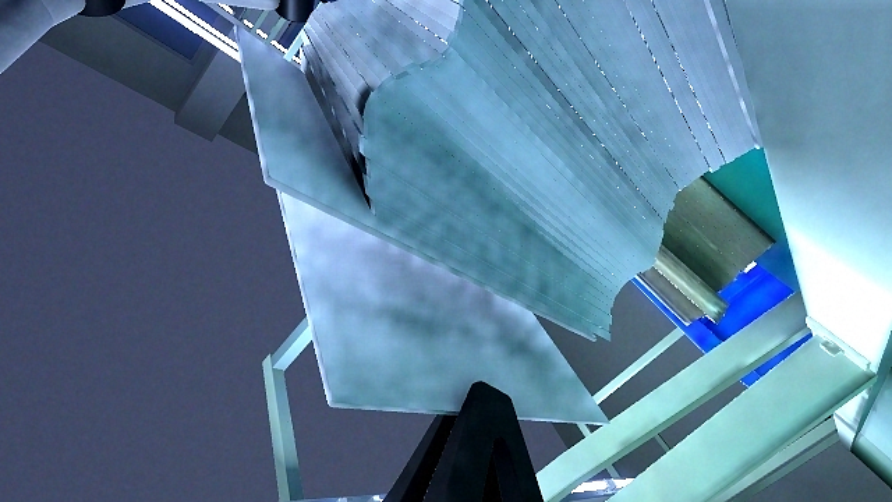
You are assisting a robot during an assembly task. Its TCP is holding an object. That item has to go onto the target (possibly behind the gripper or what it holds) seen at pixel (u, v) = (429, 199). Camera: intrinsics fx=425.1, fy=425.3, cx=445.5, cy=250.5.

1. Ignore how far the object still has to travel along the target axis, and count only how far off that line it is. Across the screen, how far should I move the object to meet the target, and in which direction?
35.1 mm to the left

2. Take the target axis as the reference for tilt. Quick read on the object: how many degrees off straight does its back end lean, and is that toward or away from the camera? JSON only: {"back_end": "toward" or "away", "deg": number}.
{"back_end": "away", "deg": 2}

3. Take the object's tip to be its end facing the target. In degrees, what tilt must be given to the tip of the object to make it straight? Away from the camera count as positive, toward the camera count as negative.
+2°
